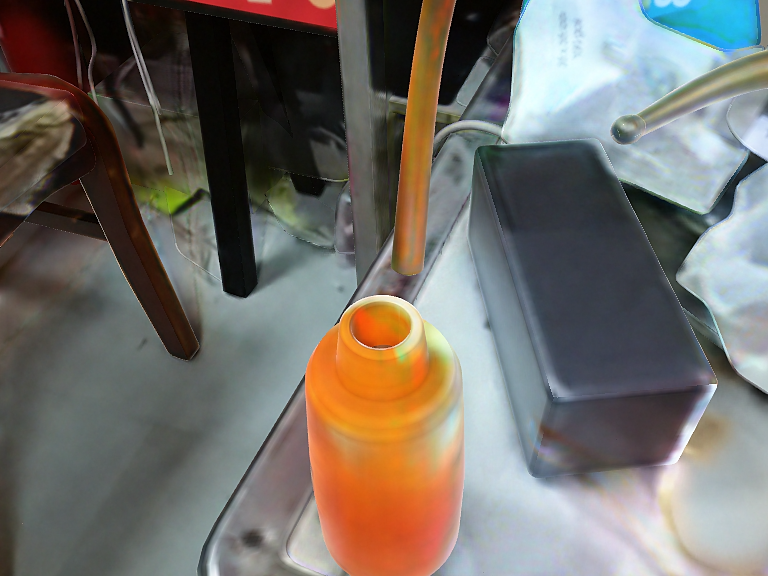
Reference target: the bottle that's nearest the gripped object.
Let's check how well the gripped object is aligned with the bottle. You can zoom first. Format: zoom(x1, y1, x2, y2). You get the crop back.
zoom(230, 100, 610, 480)
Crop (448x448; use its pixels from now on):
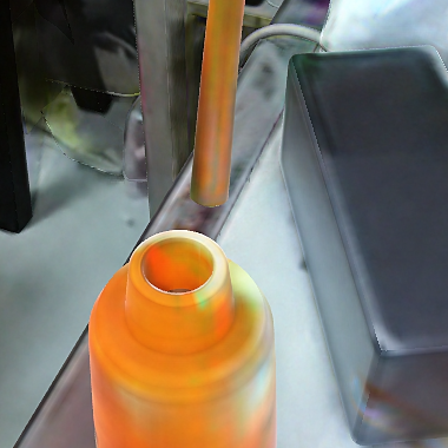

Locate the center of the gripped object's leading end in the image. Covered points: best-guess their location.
(207, 200)

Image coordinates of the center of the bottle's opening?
(178, 264)

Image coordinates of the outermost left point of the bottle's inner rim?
(141, 265)

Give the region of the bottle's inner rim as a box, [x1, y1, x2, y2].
[142, 238, 213, 292]

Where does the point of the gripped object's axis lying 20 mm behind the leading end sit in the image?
(225, 98)

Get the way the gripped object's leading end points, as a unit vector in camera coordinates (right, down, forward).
[-0.13, 0.83, 0.54]

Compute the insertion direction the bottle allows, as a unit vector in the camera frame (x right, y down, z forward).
[0.03, 0.69, 0.72]

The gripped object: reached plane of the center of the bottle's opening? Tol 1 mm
No

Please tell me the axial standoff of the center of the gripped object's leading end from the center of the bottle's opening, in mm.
25.3

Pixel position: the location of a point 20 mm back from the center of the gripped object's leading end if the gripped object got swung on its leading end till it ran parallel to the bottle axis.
(206, 112)

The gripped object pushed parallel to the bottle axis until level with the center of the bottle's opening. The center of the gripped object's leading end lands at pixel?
(208, 291)

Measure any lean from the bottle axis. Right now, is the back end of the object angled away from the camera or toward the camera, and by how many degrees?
Away from the camera, 13 degrees

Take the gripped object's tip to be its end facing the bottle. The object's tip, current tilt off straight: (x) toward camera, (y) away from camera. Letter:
x

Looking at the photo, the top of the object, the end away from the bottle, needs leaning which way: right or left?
left

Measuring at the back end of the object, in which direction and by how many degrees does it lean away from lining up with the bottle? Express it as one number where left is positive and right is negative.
-9°

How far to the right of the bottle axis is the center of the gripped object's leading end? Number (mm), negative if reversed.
+5.9

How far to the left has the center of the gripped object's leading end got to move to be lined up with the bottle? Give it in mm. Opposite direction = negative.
+5.9

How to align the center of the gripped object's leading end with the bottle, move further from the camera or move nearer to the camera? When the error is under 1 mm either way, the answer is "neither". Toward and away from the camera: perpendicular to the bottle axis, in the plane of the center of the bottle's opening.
Further
